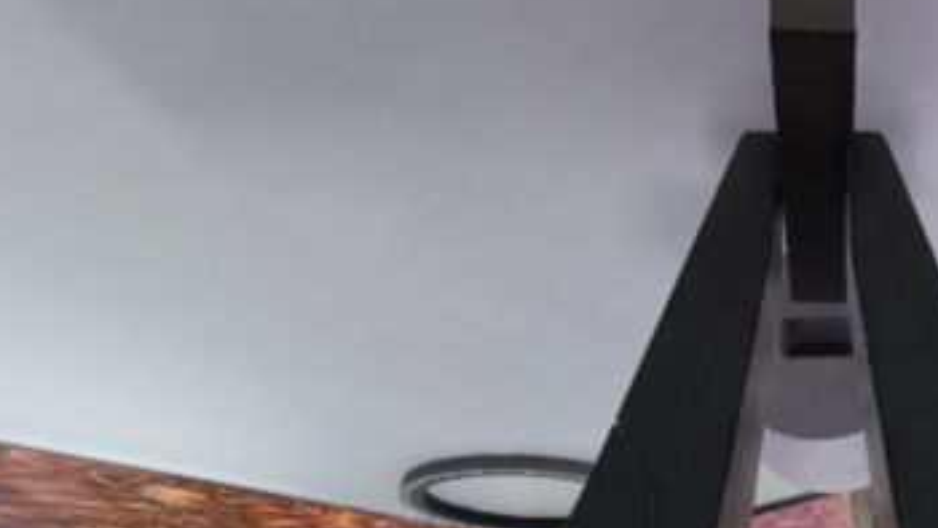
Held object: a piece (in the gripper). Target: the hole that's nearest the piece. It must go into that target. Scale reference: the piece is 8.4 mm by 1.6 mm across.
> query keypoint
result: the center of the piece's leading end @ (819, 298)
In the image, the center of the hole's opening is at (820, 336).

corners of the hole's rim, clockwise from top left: (780, 318), (861, 315), (862, 355), (779, 358)

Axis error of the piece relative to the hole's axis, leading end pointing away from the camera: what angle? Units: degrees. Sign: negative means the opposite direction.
1.3
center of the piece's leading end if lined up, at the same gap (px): (809, 272)

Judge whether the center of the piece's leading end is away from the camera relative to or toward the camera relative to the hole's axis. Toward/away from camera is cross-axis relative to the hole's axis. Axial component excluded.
toward

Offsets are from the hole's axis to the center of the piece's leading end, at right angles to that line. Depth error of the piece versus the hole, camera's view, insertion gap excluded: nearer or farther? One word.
nearer
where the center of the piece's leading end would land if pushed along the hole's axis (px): (829, 360)
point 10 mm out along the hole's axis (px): (816, 311)
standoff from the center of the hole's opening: 23.9 mm
